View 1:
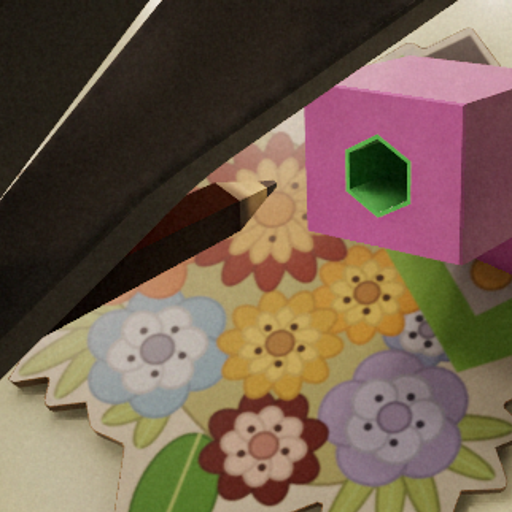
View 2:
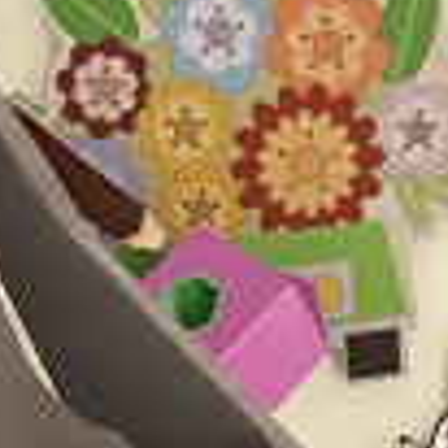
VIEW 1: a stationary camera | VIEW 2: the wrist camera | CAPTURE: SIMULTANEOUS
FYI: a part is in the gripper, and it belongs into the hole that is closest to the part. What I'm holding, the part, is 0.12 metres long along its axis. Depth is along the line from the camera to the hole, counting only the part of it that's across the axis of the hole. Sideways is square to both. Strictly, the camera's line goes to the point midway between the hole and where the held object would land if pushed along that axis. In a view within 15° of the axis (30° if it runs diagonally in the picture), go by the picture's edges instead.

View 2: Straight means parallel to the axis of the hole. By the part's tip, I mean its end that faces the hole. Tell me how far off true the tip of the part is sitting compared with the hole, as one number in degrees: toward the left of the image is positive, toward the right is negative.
-10°

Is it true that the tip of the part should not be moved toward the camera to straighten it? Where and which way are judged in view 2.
No

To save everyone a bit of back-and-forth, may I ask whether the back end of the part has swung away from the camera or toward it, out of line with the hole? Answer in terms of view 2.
Toward

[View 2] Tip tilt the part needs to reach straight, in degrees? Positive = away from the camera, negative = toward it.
-3°

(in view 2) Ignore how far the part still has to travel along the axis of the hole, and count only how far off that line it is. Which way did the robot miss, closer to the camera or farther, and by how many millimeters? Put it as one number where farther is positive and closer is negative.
-3.0 mm

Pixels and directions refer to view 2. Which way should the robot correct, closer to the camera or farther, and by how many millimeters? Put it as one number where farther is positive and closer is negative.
+3.0 mm

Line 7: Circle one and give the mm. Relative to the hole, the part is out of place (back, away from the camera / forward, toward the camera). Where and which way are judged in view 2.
Forward, toward the camera, 3.0 mm

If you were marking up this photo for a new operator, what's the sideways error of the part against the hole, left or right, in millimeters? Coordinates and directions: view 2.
Right, 2.8 mm

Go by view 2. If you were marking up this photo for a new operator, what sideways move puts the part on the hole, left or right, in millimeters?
Left, 2.8 mm

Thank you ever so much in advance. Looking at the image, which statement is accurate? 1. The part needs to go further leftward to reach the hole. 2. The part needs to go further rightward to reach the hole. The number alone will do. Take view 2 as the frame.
1
